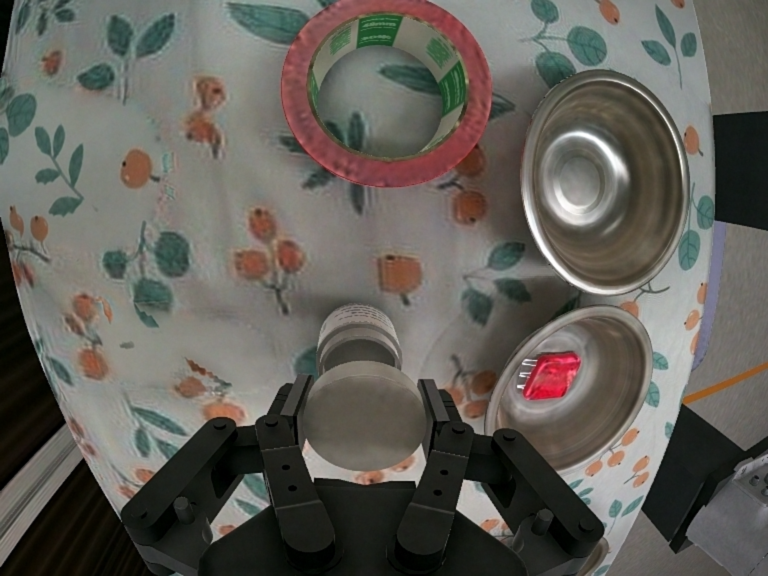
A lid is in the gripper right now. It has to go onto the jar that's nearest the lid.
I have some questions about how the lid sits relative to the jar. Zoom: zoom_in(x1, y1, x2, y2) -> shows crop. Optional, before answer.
zoom_in(270, 280, 460, 470)
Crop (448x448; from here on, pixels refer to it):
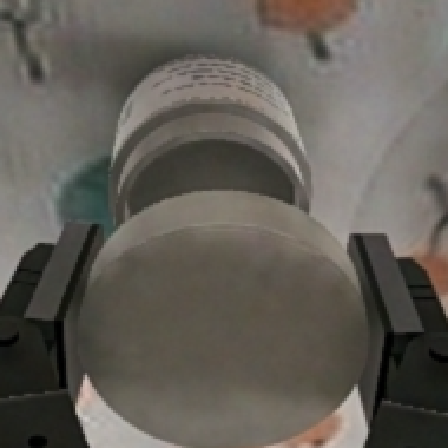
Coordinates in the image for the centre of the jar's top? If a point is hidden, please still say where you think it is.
(212, 220)
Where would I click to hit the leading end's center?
(223, 310)
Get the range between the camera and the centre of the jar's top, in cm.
19.6 cm
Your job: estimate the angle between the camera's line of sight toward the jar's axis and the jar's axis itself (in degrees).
28°
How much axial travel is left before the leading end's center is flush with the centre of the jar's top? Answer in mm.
35.5 mm
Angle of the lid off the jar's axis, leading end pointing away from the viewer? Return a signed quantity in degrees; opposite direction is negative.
-1
